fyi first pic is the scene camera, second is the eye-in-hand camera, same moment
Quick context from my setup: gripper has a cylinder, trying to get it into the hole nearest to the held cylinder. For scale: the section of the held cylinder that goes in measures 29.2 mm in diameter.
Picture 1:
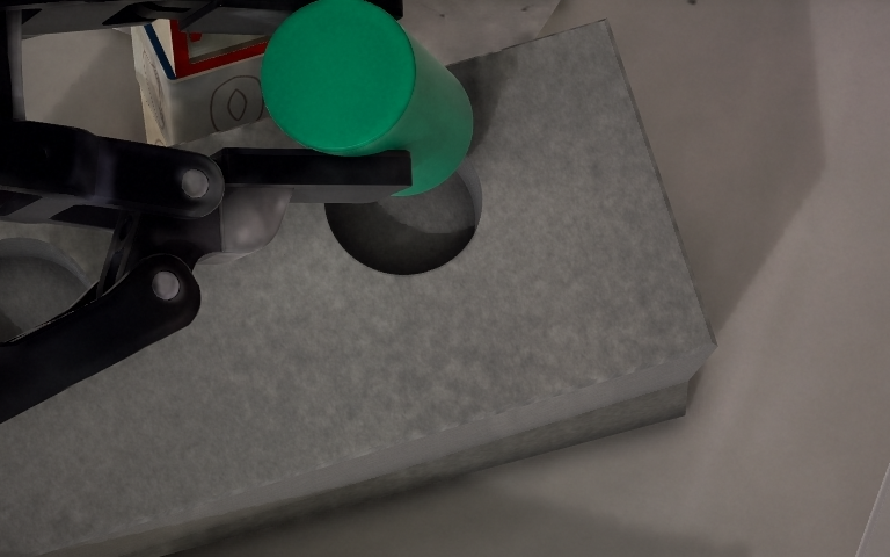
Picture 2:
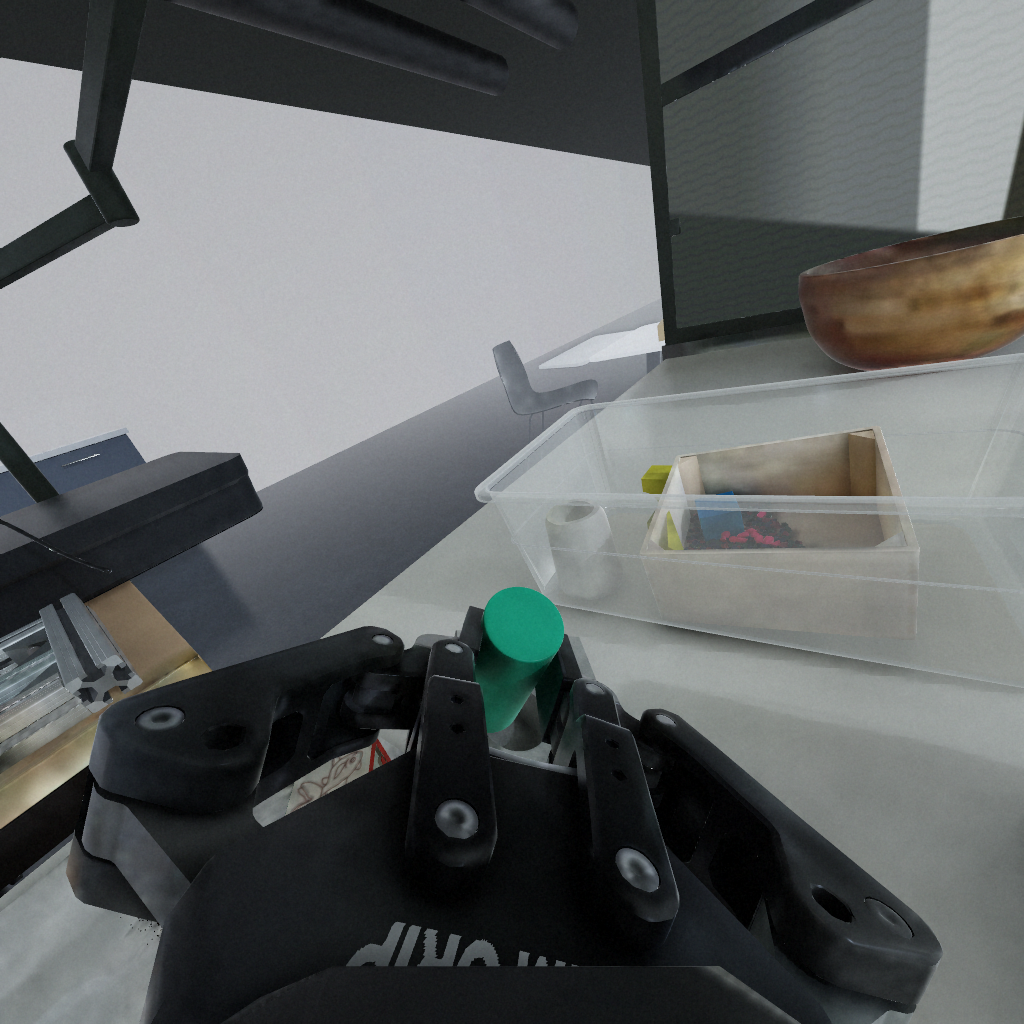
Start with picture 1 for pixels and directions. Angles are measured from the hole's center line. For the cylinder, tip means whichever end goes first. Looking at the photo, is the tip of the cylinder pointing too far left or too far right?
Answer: It's pointing too far right.
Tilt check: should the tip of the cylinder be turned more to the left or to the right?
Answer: left
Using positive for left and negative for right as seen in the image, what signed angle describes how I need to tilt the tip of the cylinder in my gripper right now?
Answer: 16°
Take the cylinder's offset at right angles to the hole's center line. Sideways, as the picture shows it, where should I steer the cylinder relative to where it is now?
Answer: Further right
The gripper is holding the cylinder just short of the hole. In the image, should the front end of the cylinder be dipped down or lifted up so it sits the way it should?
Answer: down
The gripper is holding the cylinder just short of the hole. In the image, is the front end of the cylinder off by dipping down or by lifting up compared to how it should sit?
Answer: up
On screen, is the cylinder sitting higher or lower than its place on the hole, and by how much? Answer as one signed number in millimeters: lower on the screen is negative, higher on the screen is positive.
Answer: +13.3 mm
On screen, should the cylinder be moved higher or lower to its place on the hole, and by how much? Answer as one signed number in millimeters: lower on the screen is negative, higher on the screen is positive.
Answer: -13.3 mm
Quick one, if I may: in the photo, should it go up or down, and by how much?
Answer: Down, 13.3 mm
